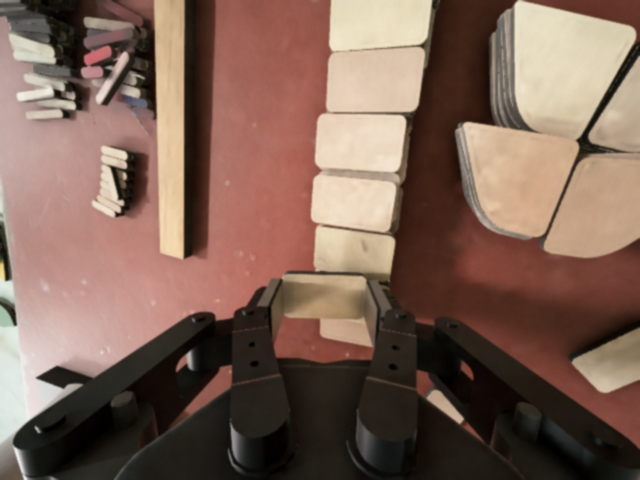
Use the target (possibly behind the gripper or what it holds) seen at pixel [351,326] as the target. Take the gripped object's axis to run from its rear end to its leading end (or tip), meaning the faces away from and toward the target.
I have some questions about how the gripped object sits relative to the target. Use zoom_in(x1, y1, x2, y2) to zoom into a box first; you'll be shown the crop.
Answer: zoom_in(200, 150, 450, 400)
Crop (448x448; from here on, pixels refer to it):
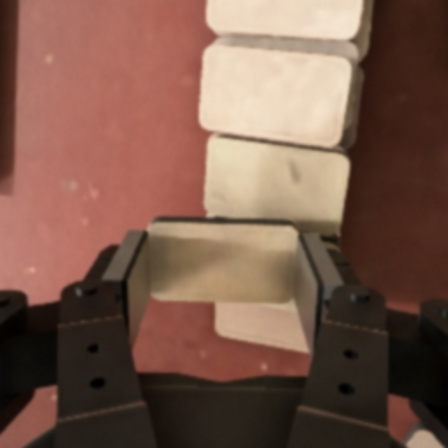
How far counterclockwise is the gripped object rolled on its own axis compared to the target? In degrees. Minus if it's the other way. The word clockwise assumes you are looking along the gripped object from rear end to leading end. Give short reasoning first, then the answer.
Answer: Across its leading end, its midline runs from (150, 254) to (294, 258)
Matched to the target, that would run from (150, 255) to (295, 257)
So it's rolled about 1° clockwise
Answer: -1
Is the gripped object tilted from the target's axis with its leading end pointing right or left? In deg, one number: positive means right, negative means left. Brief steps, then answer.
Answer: Leading end at (222, 256)
10 mm back along its center line: (222, 273)
If it were straight, that would be at (213, 270)
The difference has a component of 8.8 px right
At about 3.24 px/mm, that's 8.8 / 3.24 = 2.7 mm
Its rear end leans asin(2.7 / 10) = 16° that way, so its leading end points left
Answer: -16
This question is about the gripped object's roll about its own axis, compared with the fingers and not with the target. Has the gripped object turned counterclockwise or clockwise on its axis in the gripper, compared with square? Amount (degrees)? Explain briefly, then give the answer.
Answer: Across its leading end, its midline runs from (150, 254) to (294, 258)
Square in the fingers, that would run from (150, 255) to (295, 258)
So it's rolled about 1° clockwise
Answer: 1 degree clockwise
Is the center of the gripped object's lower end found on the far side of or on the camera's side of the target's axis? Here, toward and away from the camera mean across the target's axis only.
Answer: Camera's side
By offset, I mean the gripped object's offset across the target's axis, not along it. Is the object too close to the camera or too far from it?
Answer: Too close
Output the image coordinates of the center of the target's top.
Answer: (270, 315)
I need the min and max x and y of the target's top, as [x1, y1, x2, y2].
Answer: [214, 274, 333, 357]
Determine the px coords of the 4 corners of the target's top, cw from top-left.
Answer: (215, 274), (333, 293), (328, 357), (214, 335)
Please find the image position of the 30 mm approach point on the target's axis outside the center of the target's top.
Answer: (256, 361)
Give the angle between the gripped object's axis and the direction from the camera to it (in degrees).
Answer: 30
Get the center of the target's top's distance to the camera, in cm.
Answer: 20.7 cm
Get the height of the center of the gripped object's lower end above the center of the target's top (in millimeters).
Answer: 34.3
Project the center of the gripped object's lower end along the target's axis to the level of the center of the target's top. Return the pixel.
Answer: (245, 219)
